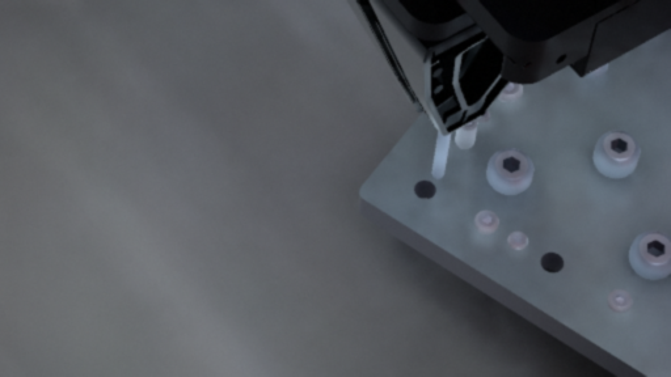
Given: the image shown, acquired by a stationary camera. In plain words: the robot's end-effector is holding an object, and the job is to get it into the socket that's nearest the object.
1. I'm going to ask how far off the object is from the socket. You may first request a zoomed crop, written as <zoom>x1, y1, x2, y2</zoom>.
<zoom>360, 100, 500, 240</zoom>
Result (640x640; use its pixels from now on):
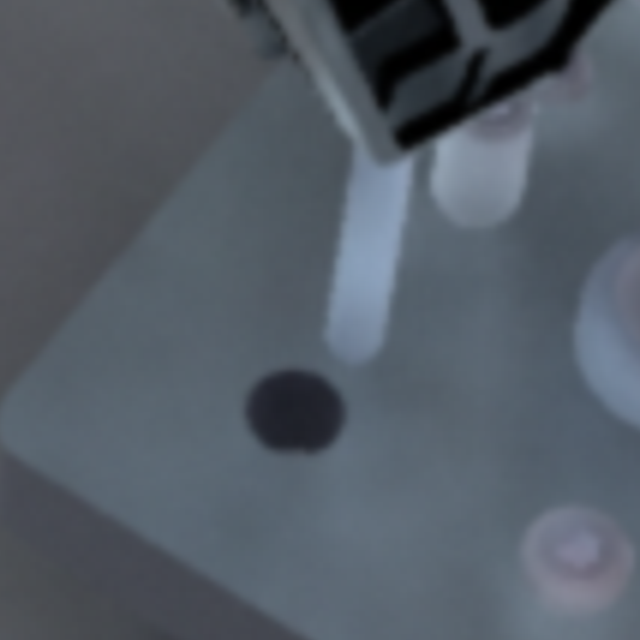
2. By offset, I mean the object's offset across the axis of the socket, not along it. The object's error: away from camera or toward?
Away from the camera.
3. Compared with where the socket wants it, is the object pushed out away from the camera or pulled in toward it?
Pushed out
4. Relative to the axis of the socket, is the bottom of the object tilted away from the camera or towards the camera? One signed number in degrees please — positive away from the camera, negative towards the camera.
0
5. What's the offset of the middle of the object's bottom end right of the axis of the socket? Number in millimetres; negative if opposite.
2.9
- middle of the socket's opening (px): (295, 412)
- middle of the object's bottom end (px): (353, 342)
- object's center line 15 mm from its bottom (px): (375, 204)
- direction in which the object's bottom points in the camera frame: [-0.03, 0.52, 0.85]
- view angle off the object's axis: 32°
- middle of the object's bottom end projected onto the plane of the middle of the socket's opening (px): (350, 363)
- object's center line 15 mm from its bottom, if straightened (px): (371, 203)
